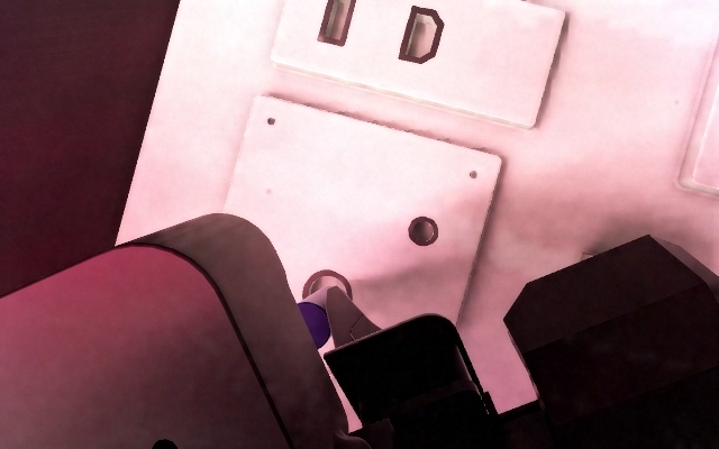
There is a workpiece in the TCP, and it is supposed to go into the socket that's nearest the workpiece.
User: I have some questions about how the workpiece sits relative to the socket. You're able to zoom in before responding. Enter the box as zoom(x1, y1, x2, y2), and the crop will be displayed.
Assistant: zoom(280, 240, 400, 360)
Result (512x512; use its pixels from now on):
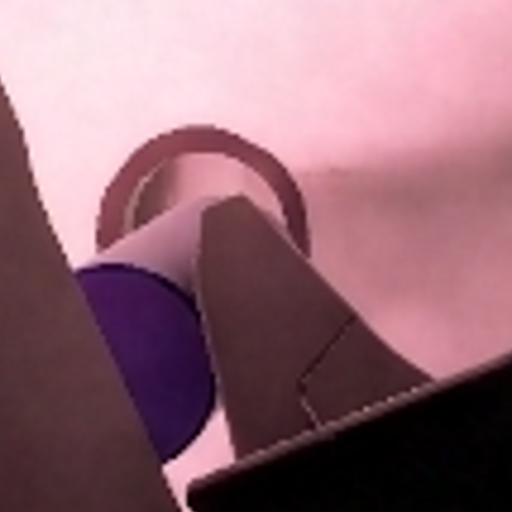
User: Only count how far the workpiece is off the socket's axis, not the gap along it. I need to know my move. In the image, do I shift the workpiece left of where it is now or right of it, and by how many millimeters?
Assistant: Left of it, 4 mm
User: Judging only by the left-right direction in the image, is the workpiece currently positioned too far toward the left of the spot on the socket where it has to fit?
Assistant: No
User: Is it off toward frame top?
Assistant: No
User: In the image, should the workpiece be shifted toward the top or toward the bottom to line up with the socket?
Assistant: Toward the top
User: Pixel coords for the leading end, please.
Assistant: [220, 279]
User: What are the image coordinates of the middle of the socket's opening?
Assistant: [203, 236]
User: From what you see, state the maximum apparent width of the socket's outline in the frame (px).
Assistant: 170
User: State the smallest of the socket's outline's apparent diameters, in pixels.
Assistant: 164
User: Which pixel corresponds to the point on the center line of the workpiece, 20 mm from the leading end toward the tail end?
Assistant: [181, 310]
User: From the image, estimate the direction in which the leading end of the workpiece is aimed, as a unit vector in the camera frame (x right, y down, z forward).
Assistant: [0.12, 0.00, 0.99]
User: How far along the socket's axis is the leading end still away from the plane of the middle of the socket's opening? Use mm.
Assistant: Can't tell exactly from nearly end-on: roughly 0 to 24 mm. A look from the side would help.
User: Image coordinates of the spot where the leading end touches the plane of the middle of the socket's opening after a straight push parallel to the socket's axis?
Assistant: [245, 256]
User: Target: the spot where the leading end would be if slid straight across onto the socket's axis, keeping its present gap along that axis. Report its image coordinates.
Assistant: [174, 258]
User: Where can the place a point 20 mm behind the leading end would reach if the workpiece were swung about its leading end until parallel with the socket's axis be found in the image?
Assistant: [185, 310]
